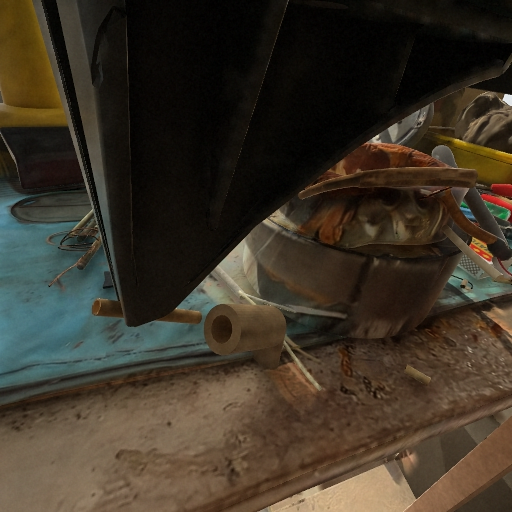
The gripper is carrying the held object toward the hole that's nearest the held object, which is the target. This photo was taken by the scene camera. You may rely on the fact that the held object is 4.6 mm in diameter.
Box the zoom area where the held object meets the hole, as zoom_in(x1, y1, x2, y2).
zoom_in(150, 270, 250, 370)
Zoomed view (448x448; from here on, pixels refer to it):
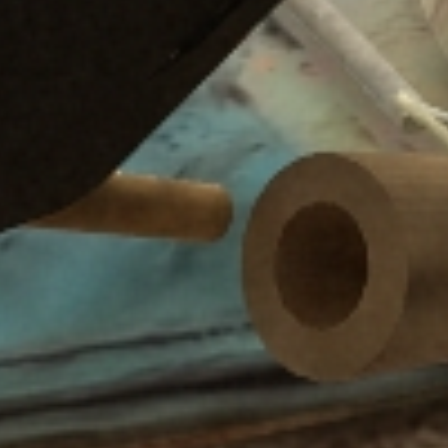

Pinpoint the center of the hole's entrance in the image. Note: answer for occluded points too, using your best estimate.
[320, 264]

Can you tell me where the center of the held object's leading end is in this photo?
[213, 213]

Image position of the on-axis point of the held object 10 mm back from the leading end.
[113, 203]

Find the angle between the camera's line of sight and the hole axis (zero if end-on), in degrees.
41

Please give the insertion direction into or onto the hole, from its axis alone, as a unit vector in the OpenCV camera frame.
[0.57, 0.16, 0.81]

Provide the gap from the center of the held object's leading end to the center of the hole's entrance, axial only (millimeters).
1.6

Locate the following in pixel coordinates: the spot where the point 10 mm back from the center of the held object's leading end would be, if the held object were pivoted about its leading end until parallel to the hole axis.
[113, 215]

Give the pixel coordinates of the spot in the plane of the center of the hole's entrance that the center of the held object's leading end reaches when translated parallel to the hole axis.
[227, 213]

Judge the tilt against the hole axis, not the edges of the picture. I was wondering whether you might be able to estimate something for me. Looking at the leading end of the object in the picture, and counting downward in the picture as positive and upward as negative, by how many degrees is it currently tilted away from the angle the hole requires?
+5°

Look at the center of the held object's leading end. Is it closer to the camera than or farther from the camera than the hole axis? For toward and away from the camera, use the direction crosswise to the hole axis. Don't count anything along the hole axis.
farther
